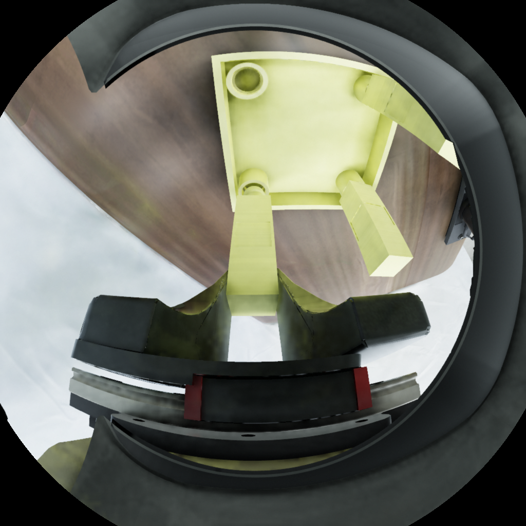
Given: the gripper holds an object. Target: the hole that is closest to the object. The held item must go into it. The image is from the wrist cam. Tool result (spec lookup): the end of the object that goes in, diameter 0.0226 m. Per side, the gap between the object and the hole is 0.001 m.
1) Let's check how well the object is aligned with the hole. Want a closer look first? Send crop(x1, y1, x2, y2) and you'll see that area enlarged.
crop(200, 170, 300, 270)
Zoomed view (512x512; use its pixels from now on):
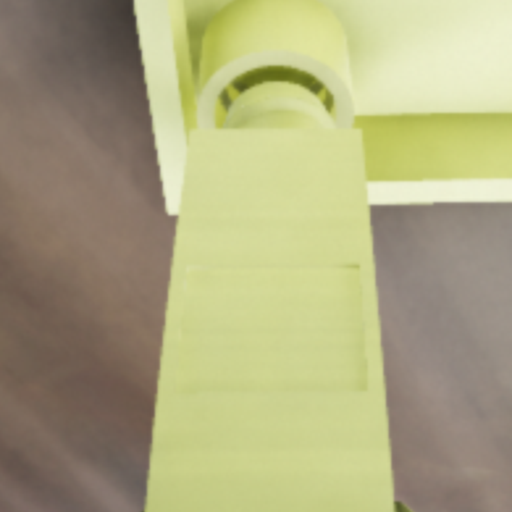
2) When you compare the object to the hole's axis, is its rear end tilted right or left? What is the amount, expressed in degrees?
left, 1°
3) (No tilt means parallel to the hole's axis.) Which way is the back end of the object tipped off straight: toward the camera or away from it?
The back end is tipped toward the camera.
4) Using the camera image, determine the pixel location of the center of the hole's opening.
(275, 116)
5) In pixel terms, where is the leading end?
(276, 123)
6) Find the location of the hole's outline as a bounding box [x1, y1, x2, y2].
[214, 65, 336, 163]
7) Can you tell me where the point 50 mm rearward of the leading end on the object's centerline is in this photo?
(274, 286)
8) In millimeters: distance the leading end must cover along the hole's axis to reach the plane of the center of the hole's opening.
3 mm
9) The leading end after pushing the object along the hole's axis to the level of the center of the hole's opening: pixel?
(276, 114)
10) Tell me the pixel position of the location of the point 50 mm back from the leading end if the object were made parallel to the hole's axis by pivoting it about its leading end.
(279, 298)
